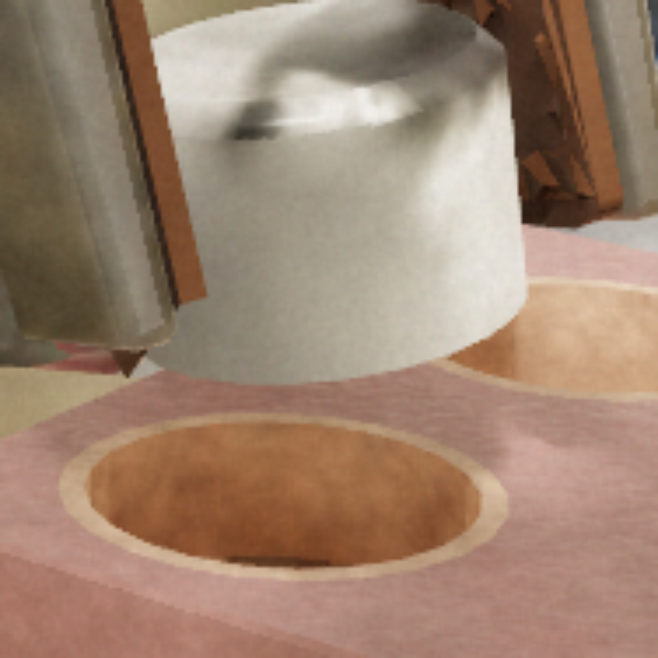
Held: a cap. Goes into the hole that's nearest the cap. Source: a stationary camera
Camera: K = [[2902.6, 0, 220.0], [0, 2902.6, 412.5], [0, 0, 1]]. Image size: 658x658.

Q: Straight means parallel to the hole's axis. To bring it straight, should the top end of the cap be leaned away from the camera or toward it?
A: Lean it 3 degrees away from the camera.
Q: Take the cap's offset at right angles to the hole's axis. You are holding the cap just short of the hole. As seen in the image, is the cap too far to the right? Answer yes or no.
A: Yes
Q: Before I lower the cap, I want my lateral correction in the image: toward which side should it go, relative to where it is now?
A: The left.
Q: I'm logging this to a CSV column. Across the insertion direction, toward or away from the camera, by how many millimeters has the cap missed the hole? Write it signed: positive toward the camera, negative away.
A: 2.2
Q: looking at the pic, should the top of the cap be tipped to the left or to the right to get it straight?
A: right
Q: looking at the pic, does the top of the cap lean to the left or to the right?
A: left
